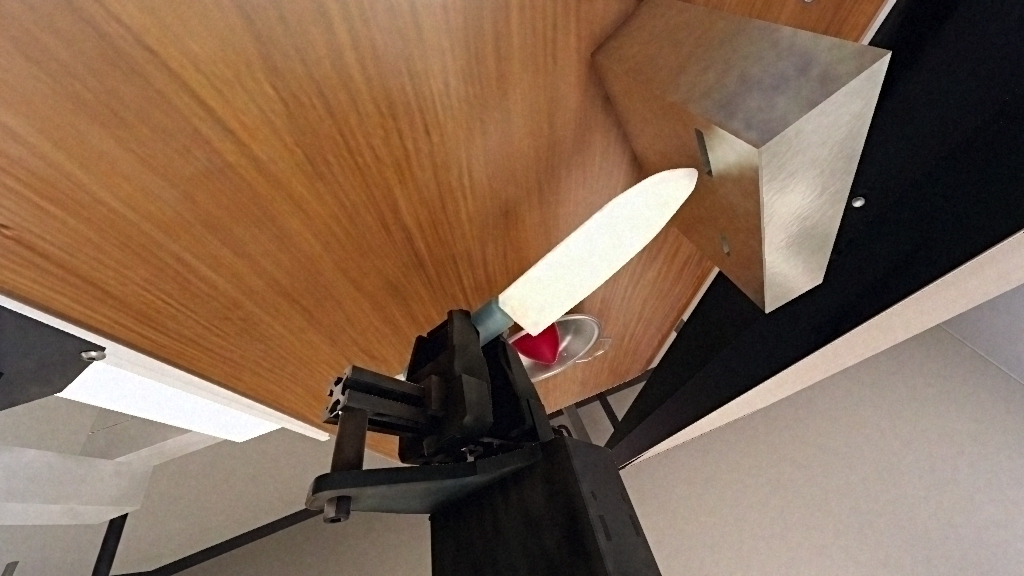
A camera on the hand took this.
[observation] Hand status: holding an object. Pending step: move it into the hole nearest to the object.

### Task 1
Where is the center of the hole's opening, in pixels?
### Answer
(704, 154)
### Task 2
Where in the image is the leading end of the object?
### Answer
(697, 171)
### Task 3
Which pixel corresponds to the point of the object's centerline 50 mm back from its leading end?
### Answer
(574, 264)
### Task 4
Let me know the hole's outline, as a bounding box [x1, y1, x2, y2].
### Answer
[695, 128, 712, 177]
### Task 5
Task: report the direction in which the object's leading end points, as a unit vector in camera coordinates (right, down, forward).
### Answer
[0.75, -0.59, -0.31]
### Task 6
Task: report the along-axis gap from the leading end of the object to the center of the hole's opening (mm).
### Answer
1.8 mm
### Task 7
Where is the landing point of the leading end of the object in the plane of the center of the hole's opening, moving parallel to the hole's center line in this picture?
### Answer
(702, 167)
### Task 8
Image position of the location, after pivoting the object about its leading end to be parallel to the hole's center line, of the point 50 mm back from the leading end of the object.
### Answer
(575, 264)
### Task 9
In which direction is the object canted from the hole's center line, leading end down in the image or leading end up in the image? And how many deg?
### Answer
0°
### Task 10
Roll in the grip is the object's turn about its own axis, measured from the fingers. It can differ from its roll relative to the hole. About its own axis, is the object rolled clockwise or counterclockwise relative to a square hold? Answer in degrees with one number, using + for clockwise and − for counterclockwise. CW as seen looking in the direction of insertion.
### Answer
-14
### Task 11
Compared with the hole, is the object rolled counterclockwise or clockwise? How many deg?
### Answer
counterclockwise, 21°
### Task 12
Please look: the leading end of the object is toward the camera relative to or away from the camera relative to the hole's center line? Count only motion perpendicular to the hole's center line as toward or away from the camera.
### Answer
away
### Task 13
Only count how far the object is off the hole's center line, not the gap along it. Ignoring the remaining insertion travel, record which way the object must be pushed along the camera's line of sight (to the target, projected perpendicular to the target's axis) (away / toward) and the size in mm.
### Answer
Toward, 8.2 mm
